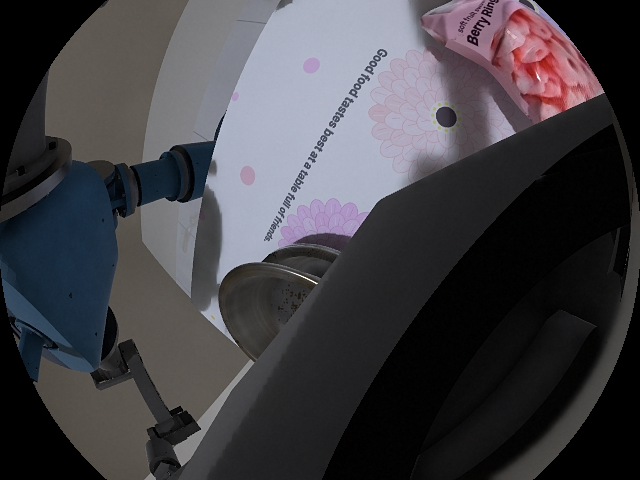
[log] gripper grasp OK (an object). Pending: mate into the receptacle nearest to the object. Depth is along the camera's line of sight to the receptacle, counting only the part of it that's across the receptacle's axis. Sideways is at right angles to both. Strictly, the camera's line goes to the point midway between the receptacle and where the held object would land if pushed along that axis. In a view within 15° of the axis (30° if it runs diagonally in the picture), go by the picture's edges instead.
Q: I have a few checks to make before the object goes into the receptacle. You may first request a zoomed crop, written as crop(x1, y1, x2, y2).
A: crop(190, 160, 460, 430)
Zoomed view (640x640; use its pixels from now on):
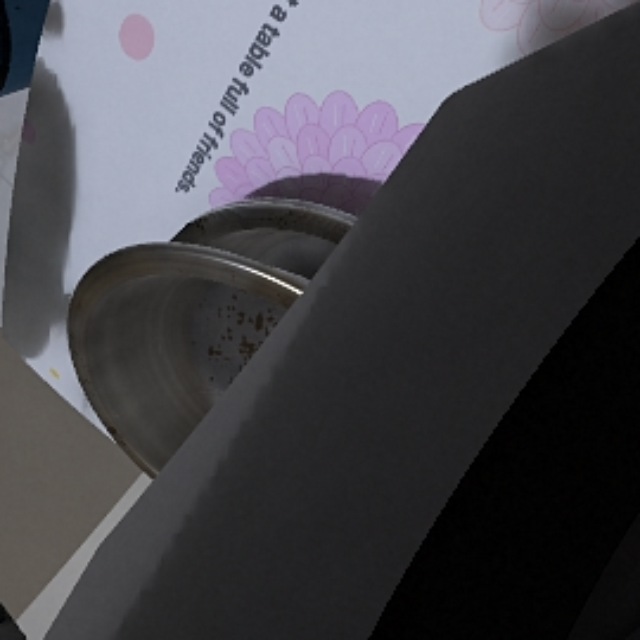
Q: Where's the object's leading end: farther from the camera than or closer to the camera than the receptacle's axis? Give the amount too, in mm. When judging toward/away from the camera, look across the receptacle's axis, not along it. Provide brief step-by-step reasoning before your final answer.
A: Leading end at (286,365), receptacle at (298,371)
Gap along the axis ≈ 7.2 mm
Pushed straight in, it lands at (292,356)
Its miss has a component of 9.7 px closer to the camera
Scale that way ≈ 1.31 px/mm
Offset = 9.7 / 1.31 = 7.4 mm
Final answer: Closer, 7.4 mm
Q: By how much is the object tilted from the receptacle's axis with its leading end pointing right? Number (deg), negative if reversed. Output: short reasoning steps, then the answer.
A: Leading end at (286,365)
10 mm back along its center line: (277,378)
If it were straight, that would be at (277,378)
The difference has a component of 0.1 px right
At about 2.11 px/mm, that's 0.1 / 2.11 = 0.0 mm
Its back end leans asin(0.0 / 10) = 0° that way
Final answer: 0
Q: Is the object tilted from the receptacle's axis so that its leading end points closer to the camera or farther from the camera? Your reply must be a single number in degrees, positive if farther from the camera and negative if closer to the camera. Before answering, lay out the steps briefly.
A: Leading end at (286,365)
10 mm back along its center line: (277,378)
If it were straight, that would be at (277,378)
The difference has a component of 0.0 px closer to the camera
At about 1.31 px/mm, that's 0.0 / 1.31 = 0.0 mm
Its back end leans asin(0.0 / 10) = 0° that way
Final answer: 0
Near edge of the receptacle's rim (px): (371,259)
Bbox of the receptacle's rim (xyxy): [165, 228, 460, 474]
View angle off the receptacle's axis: 49 degrees
